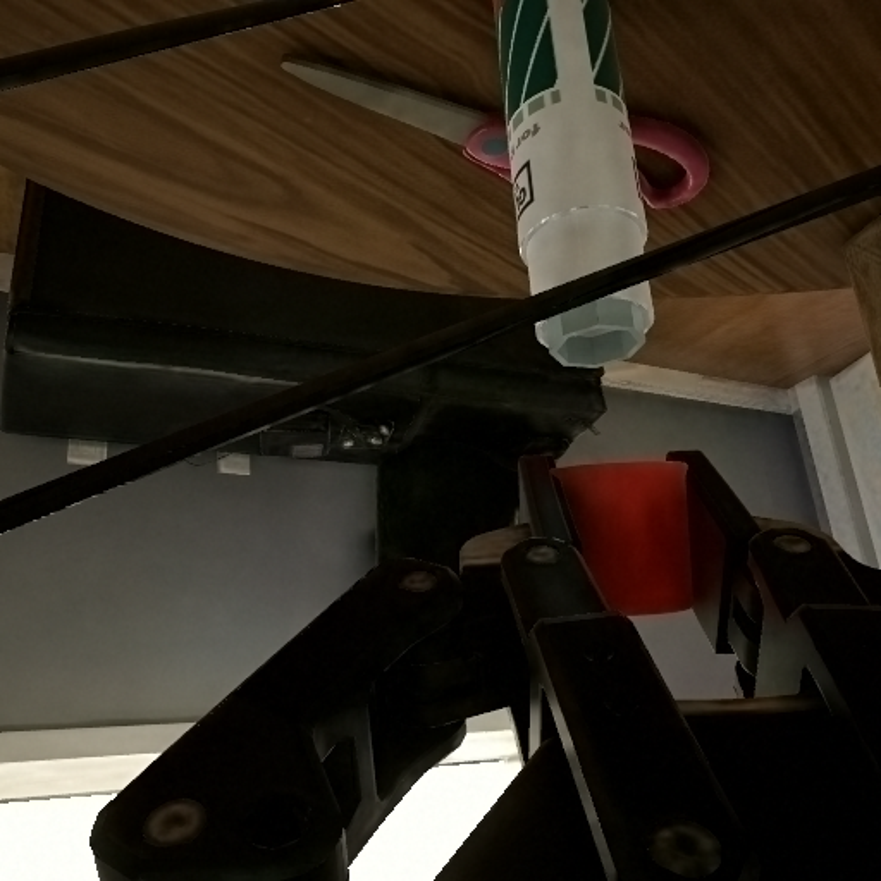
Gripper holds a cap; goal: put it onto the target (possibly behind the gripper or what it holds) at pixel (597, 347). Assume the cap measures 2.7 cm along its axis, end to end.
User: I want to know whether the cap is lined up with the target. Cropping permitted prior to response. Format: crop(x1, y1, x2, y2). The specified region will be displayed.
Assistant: crop(360, 240, 790, 670)
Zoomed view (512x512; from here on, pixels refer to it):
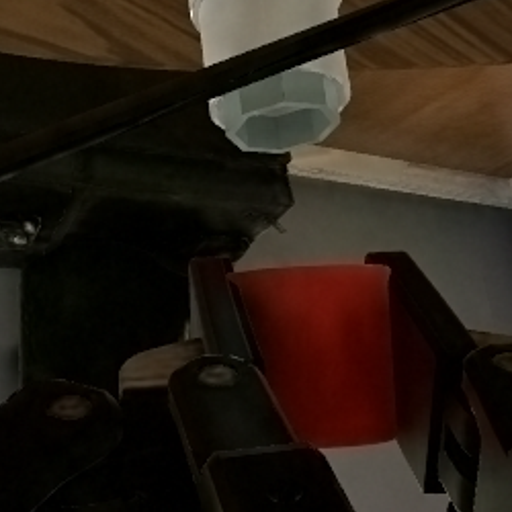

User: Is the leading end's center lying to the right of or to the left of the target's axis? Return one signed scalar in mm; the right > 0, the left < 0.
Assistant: 0.2

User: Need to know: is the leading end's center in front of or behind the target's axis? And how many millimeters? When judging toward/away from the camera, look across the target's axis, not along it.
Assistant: 1.7 mm behind

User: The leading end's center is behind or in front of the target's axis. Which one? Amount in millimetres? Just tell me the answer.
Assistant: 1.7 mm behind

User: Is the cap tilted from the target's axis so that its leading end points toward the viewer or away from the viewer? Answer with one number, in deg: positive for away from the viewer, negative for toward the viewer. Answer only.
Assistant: -14

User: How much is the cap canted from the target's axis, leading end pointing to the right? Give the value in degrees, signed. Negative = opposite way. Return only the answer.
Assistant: 4

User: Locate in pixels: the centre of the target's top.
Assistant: [282, 128]

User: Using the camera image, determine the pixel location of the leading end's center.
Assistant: [303, 272]

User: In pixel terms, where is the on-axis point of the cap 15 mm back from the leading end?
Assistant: [309, 367]

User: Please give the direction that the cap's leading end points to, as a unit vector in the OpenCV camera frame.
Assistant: [-0.04, -0.99, 0.11]

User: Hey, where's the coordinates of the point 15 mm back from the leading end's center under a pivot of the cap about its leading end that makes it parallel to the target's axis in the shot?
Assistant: [316, 364]

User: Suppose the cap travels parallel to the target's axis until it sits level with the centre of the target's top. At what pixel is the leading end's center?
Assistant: [284, 132]
